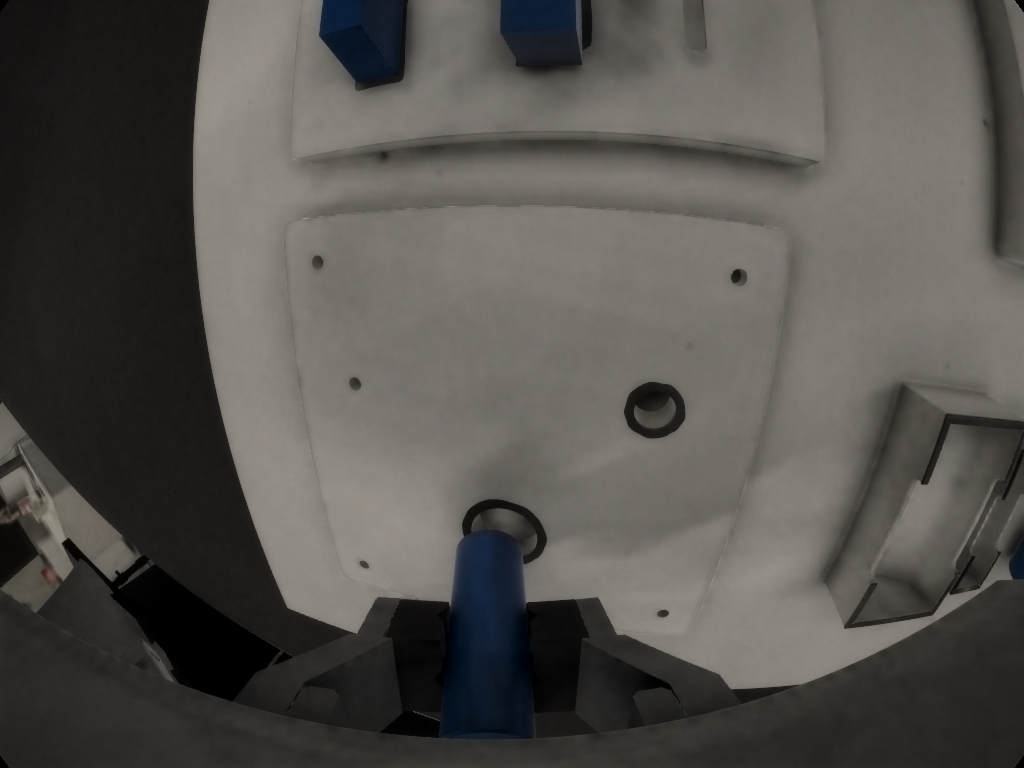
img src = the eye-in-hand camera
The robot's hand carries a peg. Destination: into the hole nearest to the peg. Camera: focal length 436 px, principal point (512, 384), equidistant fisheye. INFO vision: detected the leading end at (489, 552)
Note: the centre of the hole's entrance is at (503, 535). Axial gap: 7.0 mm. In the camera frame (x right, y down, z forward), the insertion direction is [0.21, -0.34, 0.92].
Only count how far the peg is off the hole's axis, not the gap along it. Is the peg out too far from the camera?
Yes
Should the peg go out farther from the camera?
No
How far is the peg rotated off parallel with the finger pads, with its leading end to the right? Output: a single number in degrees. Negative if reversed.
0.1
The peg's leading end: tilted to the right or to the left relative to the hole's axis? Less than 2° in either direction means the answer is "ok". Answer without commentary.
Left
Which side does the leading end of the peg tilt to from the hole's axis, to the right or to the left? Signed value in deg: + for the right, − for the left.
-14.0
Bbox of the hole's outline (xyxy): [471, 508, 537, 559]
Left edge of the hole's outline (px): (472, 523)
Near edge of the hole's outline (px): (513, 510)
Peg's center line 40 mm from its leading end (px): (488, 699)
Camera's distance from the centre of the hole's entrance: 11.3 cm
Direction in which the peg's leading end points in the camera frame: [-0.03, -0.37, 0.93]
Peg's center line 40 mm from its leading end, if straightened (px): (433, 690)
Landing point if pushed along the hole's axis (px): (496, 535)
